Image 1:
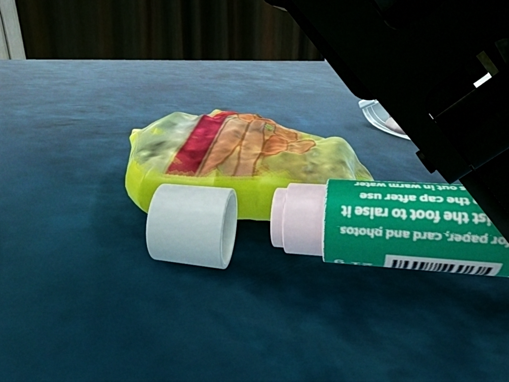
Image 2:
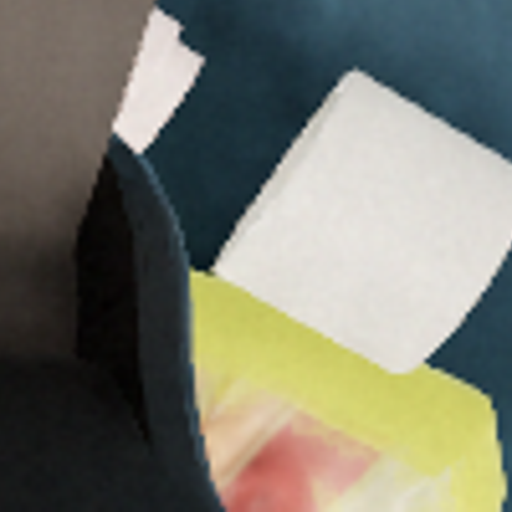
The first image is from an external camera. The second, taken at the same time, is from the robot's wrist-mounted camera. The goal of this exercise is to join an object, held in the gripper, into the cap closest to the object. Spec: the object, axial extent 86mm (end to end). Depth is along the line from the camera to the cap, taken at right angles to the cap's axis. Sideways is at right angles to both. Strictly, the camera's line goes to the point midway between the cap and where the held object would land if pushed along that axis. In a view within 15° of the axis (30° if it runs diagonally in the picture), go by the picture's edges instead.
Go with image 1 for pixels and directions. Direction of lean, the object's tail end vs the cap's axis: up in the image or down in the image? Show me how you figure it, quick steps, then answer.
Leading end at (275, 217)
50 mm back along its center line: (440, 227)
If it were straight, that would be at (436, 233)
The difference has a component of 5.9 px up in the image
At about 3.31 px/mm, that's 5.9 / 3.31 = 1.8 mm
Its tail end leans asin(1.8 / 50) = 2° that way, so its leading end points down in the image
=> Up
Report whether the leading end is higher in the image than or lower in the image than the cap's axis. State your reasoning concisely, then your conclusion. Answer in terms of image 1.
Leading end at (275, 217), cap at (229, 228)
Gap along the axis ≈ 14.6 mm
Pushed straight in, it lands at (231, 212)
Its miss has a component of 16.0 px up in the image
Scale that way ≈ 3.06 px/mm
Offset = 16.0 / 3.06 = 5.2 mm
=> Higher
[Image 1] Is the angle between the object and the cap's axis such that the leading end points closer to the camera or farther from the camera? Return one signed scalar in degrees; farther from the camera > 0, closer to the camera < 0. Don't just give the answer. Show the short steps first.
If it were straight, the object would be seen about 86° from end-on
It's seen about 80° from end-on
Its tail end leans 86 - 80 = 6° closer to the camera, so its leading end points farther from the camera
=> 6
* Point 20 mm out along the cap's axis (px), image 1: (290, 235)
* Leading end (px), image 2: (150, 131)
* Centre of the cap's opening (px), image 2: (284, 170)
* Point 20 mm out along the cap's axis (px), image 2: (132, 75)
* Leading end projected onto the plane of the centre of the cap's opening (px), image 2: (264, 202)
